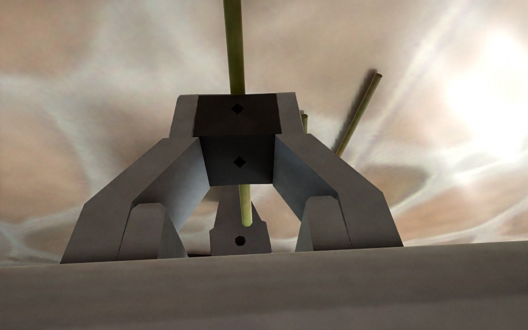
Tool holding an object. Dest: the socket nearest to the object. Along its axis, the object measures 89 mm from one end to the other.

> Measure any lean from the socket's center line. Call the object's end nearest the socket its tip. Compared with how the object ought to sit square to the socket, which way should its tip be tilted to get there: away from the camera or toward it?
Away from the camera

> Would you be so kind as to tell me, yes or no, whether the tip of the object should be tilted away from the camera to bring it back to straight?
Yes

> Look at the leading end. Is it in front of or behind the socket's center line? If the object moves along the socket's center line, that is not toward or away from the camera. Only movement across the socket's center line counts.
In front

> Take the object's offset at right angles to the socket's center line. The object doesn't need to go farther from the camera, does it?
Yes, it does.

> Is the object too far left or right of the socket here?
right
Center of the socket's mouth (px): (240, 240)
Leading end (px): (247, 222)
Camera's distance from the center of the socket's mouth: 13.6 cm
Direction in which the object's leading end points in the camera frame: [0.00, 0.71, 0.71]
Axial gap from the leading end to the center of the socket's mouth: 0.0210 m
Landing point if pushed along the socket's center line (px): (248, 246)
